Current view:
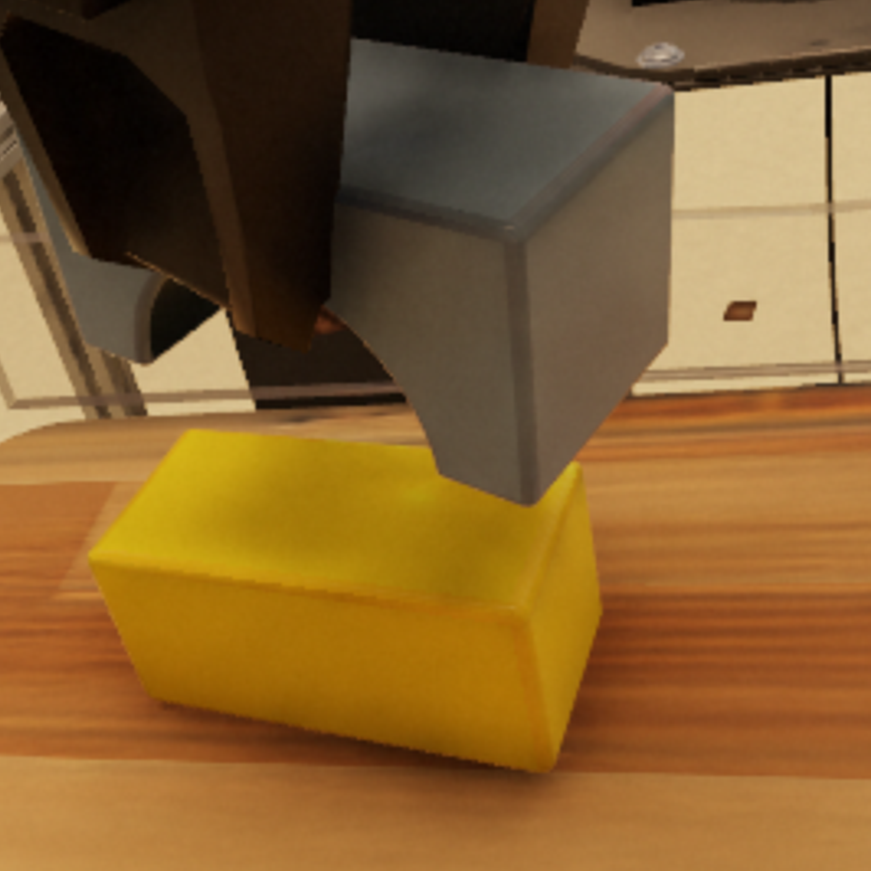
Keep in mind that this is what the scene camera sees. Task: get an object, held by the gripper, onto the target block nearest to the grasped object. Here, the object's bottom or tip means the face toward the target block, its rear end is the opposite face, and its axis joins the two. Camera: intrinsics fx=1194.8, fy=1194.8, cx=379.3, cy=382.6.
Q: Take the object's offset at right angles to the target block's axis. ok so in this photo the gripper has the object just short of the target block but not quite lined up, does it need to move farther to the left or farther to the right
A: farther to the left
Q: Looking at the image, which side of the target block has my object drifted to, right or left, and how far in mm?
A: Right, 8.7 mm
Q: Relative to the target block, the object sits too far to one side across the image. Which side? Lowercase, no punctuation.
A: right
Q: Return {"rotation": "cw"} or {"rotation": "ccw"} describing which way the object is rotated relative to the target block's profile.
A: {"rotation": "cw"}
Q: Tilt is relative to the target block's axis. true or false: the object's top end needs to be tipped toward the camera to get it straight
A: false
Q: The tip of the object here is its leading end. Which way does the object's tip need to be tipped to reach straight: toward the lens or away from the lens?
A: Toward the lens, by 4°.
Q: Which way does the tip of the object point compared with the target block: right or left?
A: Left
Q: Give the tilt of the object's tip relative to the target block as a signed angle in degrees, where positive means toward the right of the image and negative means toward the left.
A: -4°
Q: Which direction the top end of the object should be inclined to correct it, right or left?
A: It should be inclined to the left.
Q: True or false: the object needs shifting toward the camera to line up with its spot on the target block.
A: False
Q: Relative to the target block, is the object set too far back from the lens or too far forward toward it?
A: Too far forward toward the lens, 9.0 mm.
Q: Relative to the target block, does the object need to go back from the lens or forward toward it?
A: Back from the lens, 9.0 mm.
